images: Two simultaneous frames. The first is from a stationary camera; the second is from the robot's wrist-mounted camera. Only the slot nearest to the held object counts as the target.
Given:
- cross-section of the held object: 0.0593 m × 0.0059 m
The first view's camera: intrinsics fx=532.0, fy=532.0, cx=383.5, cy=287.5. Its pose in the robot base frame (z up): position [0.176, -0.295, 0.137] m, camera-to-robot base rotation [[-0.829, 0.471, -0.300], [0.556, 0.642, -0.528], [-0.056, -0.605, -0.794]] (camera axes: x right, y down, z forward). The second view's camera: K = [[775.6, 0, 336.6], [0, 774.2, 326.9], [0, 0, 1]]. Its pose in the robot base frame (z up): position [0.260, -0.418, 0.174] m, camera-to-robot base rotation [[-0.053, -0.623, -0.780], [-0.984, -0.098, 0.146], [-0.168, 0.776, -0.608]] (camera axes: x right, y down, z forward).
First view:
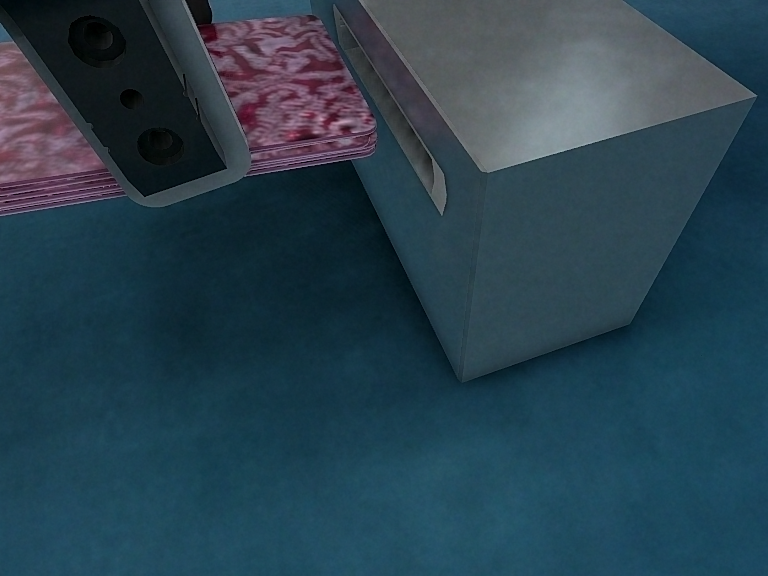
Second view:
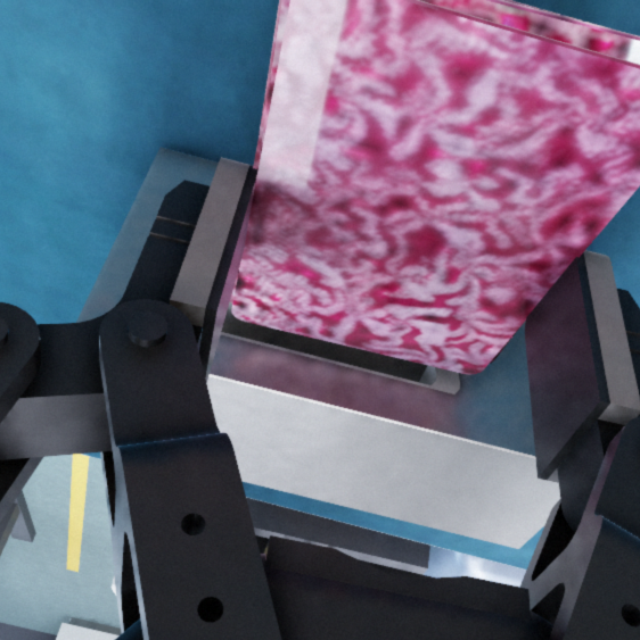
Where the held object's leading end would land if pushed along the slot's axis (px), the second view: (353, 349)
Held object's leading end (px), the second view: (357, 337)
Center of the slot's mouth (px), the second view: (306, 337)
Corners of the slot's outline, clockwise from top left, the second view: (178, 288), (437, 355), (434, 386), (167, 317)
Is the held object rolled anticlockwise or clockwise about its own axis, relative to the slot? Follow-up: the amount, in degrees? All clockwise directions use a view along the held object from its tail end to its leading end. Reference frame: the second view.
2° anticlockwise
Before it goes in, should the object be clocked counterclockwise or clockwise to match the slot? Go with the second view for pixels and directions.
clockwise
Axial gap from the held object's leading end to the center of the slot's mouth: 4.7 mm
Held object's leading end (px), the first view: (345, 74)
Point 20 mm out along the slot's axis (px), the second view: (322, 282)
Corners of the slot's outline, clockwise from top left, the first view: (339, 14), (434, 163), (433, 199), (343, 48)
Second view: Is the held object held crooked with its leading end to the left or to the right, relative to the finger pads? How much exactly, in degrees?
0°
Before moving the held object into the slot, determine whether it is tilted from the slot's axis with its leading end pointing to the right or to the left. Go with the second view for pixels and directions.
Left
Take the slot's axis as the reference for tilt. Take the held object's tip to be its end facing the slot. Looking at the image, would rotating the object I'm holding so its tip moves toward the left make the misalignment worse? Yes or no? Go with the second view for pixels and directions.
Yes
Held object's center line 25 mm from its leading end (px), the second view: (386, 277)
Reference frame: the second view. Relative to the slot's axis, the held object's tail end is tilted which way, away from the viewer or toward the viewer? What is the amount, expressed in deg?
6° toward
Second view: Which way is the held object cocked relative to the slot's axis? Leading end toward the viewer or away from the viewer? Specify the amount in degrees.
6° away
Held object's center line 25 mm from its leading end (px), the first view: (237, 88)
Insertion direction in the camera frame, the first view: [0.94, -0.29, 0.16]
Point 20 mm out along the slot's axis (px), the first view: (293, 117)
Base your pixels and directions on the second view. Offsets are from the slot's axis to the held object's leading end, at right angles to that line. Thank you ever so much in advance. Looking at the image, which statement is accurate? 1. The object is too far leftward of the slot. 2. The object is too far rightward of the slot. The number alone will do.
2
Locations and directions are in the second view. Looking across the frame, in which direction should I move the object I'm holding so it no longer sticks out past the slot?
To the left.
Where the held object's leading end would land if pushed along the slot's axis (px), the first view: (365, 70)
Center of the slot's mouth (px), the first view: (380, 95)
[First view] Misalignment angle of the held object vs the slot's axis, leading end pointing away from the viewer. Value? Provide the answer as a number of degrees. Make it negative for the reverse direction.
2
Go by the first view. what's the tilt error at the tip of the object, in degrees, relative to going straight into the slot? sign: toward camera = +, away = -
-2°
